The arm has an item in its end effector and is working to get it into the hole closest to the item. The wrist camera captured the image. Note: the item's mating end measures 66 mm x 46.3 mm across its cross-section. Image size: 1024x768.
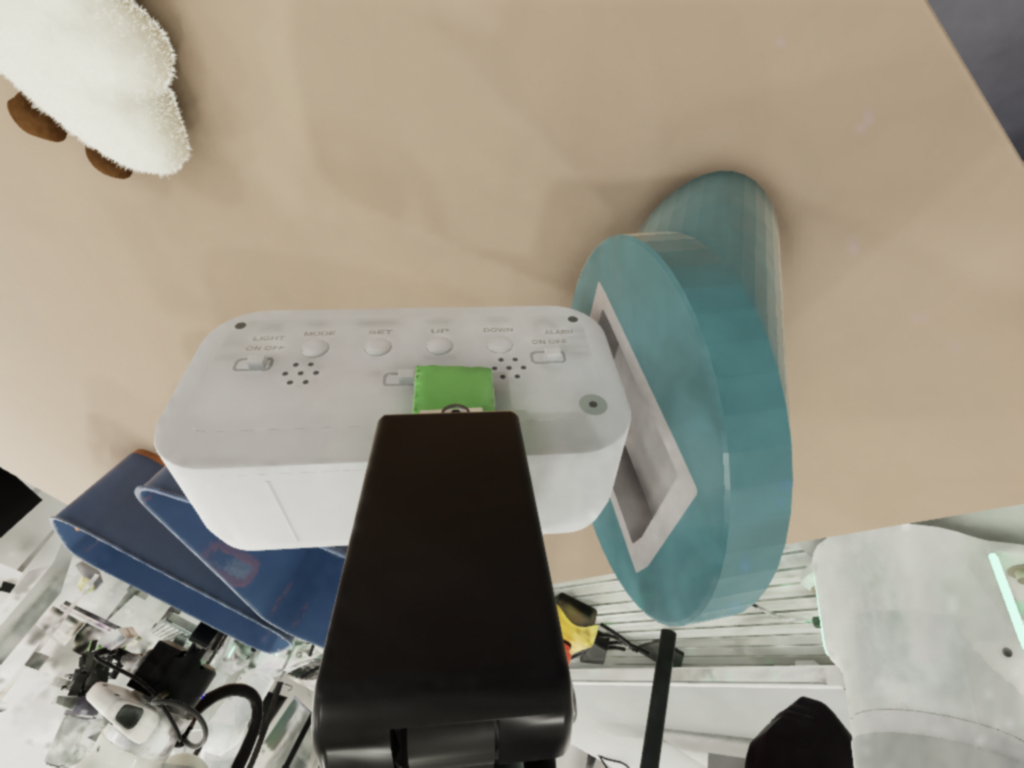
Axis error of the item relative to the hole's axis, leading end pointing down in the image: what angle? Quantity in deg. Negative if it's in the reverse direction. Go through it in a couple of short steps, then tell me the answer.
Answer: Leading end at (608,412)
50 mm back along its center line: (467,417)
If it were straight, that would be at (468,429)
The difference has a component of 12.3 px up in the image
At about 2.92 px/mm, that's 12.3 / 2.92 = 4.2 mm
Its back end leans asin(4.2 / 50) = 5° that way, so its leading end points down in the image
Final answer: 5

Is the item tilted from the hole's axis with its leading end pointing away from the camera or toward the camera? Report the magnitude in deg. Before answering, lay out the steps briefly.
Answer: If it were straight, the item would be seen about 70° from end-on
It's seen about 74° from end-on
Its back end leans 74 - 70 = 4° away from the camera, so its leading end points toward the camera
Final answer: Toward, 4 deg

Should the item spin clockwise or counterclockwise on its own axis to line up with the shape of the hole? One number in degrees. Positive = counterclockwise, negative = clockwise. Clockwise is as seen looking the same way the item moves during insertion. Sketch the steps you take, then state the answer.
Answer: Across its leading end, its midline runs from (594,368) to (624,466)
Matched to the hole, that would run from (595,364) to (622,469)
So it's rolled about 6° counterclockwise
Final answer: -6
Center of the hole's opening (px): (618,425)
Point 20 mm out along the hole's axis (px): (563,432)
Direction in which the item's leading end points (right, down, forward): [1.00, -0.03, 0.09]
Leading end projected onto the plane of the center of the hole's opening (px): (613,411)
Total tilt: 6 deg
